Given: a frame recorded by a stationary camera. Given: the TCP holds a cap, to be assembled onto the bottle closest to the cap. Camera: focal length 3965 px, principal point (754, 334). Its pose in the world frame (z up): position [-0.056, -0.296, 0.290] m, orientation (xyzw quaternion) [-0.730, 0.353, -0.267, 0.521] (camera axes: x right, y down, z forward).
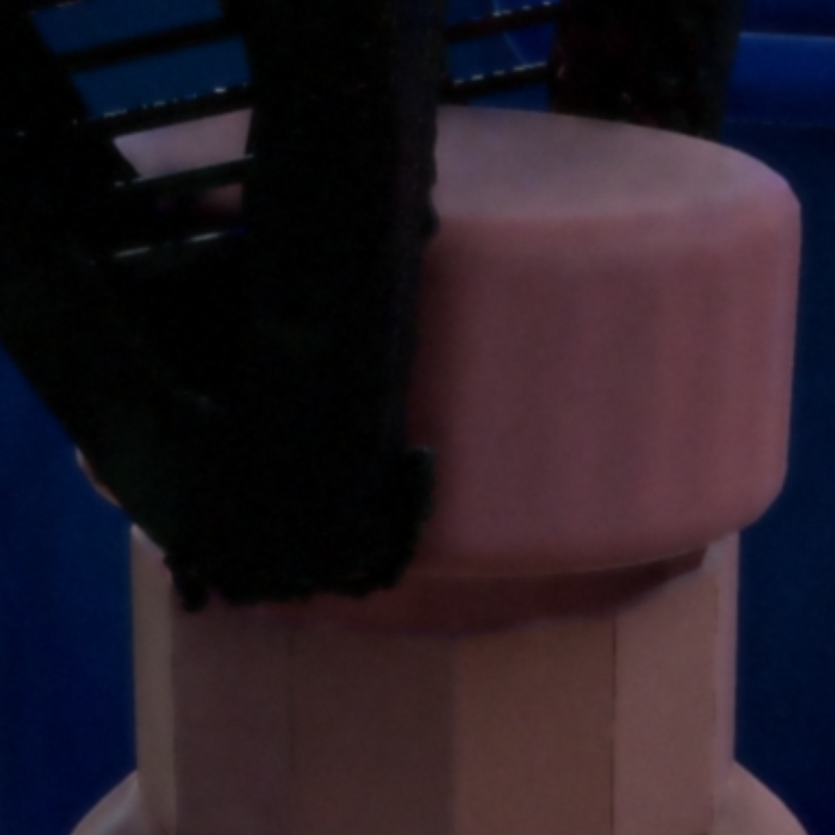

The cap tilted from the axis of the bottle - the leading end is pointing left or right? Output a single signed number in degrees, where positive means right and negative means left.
-3
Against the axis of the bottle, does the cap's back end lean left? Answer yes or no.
no
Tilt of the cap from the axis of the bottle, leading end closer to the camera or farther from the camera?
closer
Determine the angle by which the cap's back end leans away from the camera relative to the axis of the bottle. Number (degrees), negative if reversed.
6
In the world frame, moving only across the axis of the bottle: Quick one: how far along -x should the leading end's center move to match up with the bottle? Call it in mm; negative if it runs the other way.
-8
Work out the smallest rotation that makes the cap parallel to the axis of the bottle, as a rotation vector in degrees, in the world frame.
[2, -6, 0]
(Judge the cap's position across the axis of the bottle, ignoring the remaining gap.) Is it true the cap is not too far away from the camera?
Yes
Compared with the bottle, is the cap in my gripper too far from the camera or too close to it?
It's too close to the camera.
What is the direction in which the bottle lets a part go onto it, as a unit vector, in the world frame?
[0.00, 0.00, -1.00]
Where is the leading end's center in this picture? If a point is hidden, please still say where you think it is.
(431, 488)
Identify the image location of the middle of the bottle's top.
(436, 521)
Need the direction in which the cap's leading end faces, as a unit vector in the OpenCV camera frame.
[-0.06, 0.98, 0.21]
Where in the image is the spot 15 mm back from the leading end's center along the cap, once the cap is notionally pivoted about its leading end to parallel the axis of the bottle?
(430, 301)
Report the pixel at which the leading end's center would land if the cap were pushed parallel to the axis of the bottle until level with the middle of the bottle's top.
(431, 568)
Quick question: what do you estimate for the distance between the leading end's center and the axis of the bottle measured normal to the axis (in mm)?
10
